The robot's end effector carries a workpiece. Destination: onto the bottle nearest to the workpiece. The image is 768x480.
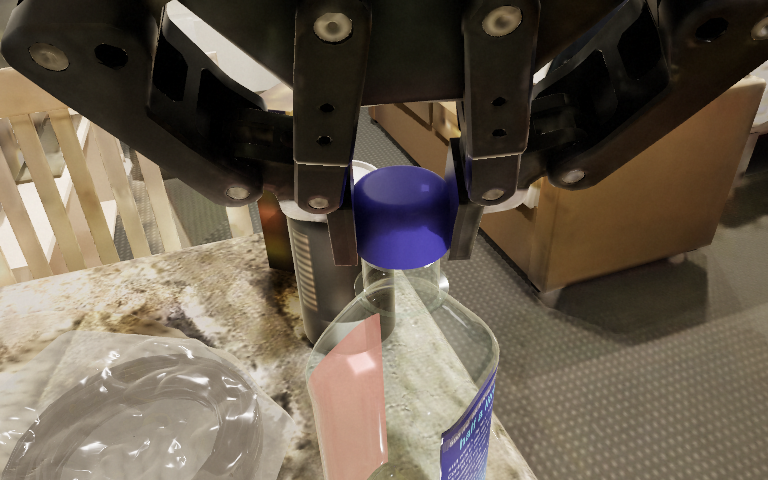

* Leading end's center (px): x=401, y=239
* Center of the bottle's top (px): x=400, y=249
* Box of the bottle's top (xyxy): [361, 228, 440, 273]
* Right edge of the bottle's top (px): x=440, y=248
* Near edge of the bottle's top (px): x=400, y=273
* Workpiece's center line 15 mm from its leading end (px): x=400, y=199
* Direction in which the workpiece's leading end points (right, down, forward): [0.04, 0.80, 0.60]
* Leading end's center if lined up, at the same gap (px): x=400, y=240
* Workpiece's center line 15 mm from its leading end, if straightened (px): x=400, y=197
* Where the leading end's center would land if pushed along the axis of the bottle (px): x=401, y=248
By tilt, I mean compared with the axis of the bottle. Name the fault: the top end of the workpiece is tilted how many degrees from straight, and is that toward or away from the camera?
4 degrees toward the camera
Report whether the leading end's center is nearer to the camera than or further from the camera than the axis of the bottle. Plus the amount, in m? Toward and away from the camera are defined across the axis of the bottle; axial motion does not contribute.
0.0006 m further
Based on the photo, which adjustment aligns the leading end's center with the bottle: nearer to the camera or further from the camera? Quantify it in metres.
0.0006 m nearer
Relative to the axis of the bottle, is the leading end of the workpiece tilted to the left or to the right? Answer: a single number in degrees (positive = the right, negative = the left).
0
